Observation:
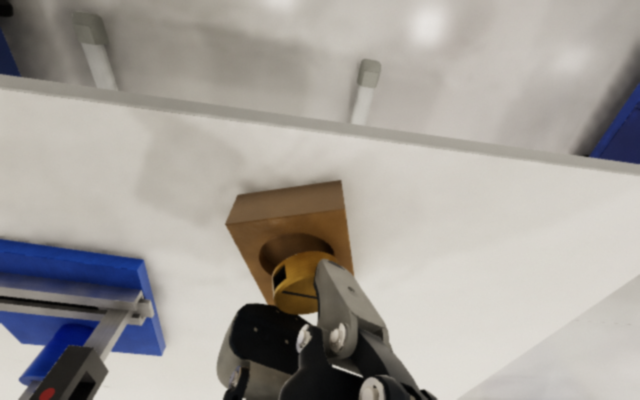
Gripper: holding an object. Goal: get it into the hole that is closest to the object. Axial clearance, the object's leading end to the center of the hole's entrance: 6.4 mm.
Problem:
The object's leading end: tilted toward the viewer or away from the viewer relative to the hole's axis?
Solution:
toward

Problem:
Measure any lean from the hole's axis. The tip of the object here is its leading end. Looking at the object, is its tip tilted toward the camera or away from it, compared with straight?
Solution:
toward

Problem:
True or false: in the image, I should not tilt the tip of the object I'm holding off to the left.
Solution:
True

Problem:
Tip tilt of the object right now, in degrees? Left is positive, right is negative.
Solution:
+12°

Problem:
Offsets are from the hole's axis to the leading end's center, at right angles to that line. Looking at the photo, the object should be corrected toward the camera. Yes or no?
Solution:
Yes
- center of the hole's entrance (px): [297, 260]
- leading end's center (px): [306, 272]
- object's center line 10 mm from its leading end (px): [309, 287]
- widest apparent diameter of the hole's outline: 76 px
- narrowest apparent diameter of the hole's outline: 50 px
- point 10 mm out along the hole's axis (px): [296, 274]
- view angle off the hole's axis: 51°
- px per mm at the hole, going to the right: 1.7
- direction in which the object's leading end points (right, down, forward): [-0.21, -0.63, 0.75]
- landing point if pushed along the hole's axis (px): [306, 263]
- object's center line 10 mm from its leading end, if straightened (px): [305, 286]
